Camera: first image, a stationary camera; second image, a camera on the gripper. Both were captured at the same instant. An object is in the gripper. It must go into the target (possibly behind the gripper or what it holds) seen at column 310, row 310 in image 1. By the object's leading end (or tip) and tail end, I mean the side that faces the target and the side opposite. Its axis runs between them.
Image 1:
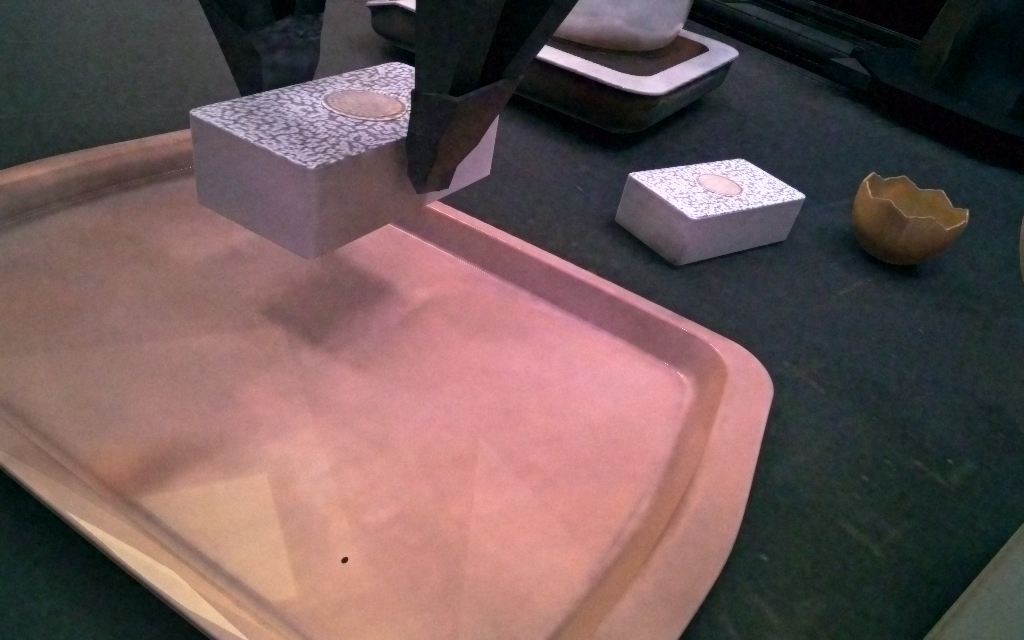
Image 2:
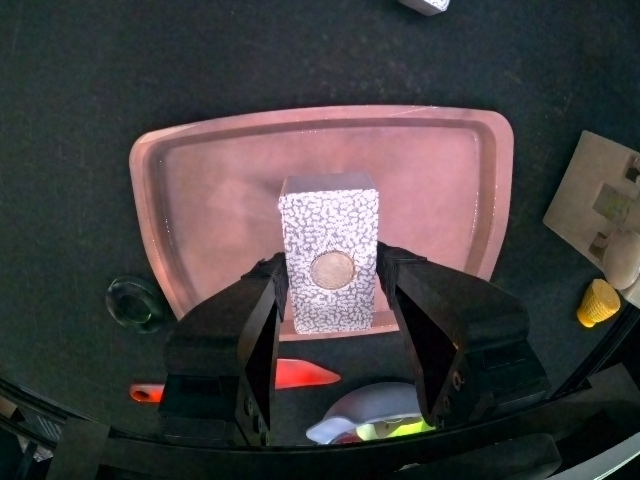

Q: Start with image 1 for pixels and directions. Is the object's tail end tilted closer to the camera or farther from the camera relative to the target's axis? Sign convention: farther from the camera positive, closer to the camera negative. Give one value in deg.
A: 1
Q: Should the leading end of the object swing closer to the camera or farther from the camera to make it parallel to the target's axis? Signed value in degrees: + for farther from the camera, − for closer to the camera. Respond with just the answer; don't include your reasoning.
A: 1
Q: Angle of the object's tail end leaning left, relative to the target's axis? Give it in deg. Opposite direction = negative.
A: 1
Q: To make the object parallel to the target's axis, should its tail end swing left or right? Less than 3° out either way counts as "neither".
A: neither
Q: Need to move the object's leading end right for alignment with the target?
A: no
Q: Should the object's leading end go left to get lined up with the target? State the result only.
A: yes
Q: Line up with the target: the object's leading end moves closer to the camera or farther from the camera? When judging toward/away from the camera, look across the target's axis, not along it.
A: closer
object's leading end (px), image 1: (359, 185)
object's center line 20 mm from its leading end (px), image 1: (362, 109)
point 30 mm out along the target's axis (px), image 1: (314, 209)
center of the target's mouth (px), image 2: (326, 243)
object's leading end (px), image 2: (329, 246)
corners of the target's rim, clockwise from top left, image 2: (129, 147), (501, 124), (467, 311), (188, 335)
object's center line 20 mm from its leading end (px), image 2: (332, 270)
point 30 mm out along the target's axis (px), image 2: (330, 272)
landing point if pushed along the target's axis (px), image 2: (324, 217)
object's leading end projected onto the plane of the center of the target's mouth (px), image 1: (351, 287)
